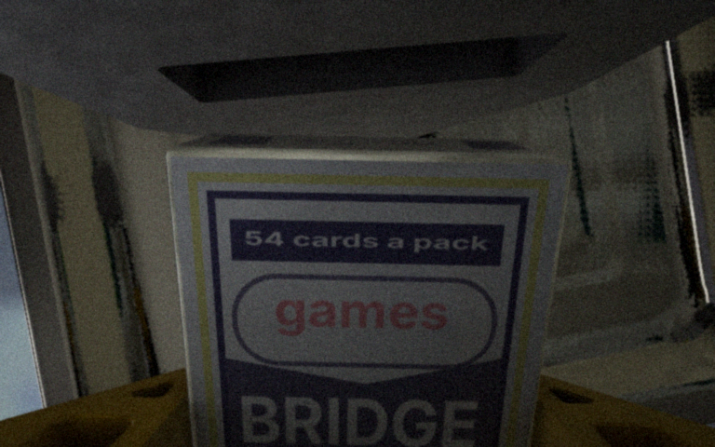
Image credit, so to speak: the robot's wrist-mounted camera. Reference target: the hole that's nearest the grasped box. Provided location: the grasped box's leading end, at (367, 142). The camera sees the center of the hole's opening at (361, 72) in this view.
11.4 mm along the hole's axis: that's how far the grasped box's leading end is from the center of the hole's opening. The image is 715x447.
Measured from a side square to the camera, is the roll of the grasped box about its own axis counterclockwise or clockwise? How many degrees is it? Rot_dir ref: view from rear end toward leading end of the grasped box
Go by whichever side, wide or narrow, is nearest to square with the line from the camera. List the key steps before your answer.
Across its leading end, its midline runs from (186, 139) to (549, 146)
Square to the camera, that would run from (187, 138) to (550, 146)
So it's rolled about 1° clockwise
Final answer: Clockwise, 1 deg
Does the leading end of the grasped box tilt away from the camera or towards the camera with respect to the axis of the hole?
Towards
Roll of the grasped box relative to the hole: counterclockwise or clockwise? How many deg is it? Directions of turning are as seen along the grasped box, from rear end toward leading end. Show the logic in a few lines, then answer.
Across its leading end, its midline runs from (186, 139) to (549, 146)
Matched to the hole, that would run from (183, 139) to (546, 145)
So it's rolled about 2° counterclockwise
Final answer: Counterclockwise, 2 deg
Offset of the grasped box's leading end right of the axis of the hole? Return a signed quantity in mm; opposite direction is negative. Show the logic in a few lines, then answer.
Leading end at (367, 142), hole at (361, 72)
Gap along the axis ≈ 11.4 mm
Pushed straight in, it lands at (360, 67)
Its miss has a component of 0.6 px left
Scale that way ≈ 6.5 px/mm
Offset = 0.6 / 6.5 = 0.1 mm
Final answer: -0.1
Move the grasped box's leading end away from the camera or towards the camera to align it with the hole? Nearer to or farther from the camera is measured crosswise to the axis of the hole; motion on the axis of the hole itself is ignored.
Away
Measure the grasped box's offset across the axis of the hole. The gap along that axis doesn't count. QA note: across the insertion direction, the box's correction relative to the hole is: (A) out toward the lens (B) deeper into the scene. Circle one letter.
B
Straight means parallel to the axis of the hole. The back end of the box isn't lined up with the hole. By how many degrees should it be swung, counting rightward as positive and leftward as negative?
+7°
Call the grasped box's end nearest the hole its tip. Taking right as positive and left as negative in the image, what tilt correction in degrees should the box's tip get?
-7°
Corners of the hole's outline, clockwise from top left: (153, 67), (572, 32), (517, 76), (201, 103)
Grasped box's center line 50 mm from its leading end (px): (360, 419)
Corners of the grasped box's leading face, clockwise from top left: (160, 147), (206, 132), (528, 139), (577, 155)
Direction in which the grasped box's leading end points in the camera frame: [0.02, -0.96, -0.28]
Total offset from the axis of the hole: 2.5 mm
